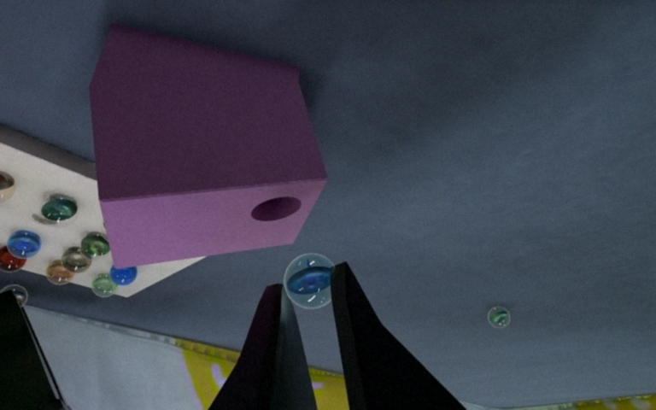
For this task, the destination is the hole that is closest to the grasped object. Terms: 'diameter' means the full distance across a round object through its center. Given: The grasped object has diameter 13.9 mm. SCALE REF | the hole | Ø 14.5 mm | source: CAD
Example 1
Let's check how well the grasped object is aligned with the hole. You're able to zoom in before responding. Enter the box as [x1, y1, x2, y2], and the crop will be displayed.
[180, 170, 380, 370]
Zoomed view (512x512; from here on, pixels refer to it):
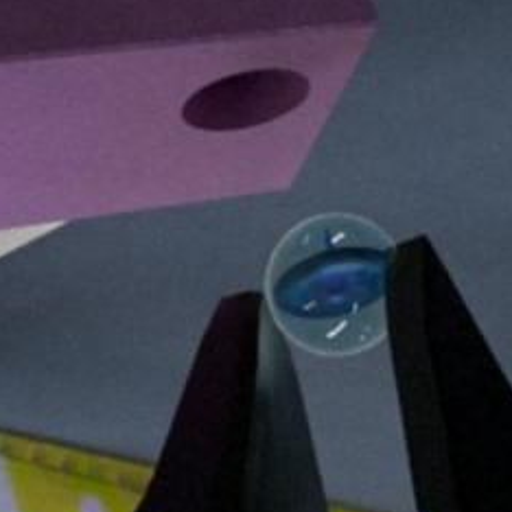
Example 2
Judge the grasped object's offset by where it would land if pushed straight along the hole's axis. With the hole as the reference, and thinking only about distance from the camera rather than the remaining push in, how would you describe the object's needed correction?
Further from the camera
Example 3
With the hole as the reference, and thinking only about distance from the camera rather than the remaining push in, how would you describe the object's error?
Closer to the camera than the target
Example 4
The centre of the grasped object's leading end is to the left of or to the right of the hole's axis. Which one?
right
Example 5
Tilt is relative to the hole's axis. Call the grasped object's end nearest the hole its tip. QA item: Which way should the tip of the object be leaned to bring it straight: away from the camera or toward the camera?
The tip should be leaned 16° toward the camera.
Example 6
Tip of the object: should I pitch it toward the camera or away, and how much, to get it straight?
Toward, 16°
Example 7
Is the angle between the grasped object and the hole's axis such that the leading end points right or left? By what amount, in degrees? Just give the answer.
right, 1°
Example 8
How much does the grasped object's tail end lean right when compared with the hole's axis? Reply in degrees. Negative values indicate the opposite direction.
-1
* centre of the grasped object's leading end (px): (321, 227)
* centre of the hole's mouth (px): (246, 101)
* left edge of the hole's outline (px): (181, 117)
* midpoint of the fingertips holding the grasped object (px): (365, 364)
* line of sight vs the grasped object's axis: 56°
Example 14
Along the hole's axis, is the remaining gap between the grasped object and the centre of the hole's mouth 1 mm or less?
no
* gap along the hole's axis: 17.4 mm
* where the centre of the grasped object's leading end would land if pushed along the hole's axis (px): (282, 79)
